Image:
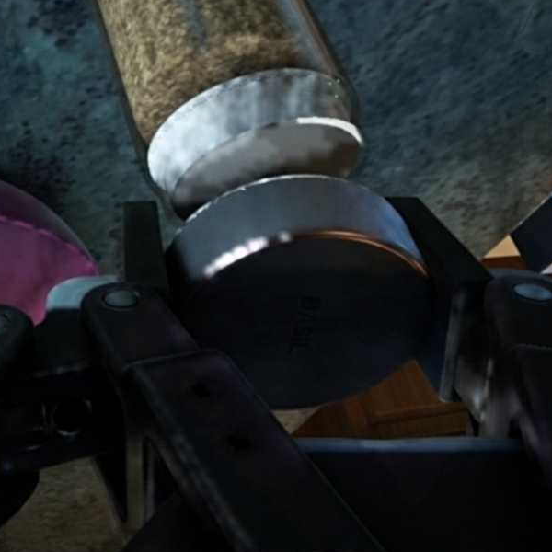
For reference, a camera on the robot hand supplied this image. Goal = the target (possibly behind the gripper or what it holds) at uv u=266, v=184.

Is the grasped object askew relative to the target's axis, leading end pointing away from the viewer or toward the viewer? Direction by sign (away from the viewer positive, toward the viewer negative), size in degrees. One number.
19

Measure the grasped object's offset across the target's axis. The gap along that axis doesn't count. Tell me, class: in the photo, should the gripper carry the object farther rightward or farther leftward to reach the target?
It should carry it farther rightward.

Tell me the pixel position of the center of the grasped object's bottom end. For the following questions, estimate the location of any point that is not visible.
x=282, y=270

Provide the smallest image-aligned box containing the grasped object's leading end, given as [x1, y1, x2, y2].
[157, 172, 409, 352]

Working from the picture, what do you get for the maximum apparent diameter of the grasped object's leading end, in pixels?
255 px

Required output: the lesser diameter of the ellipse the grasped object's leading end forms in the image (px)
175 px

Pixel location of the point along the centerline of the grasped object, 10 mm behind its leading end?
x=295, y=313

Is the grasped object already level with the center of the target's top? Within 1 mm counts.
no

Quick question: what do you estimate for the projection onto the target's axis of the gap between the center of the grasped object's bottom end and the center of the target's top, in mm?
17.5 mm

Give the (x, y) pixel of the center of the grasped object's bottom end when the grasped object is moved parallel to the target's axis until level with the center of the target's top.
x=252, y=188

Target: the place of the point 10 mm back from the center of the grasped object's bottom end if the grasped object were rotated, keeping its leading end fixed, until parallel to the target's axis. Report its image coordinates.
x=301, y=321
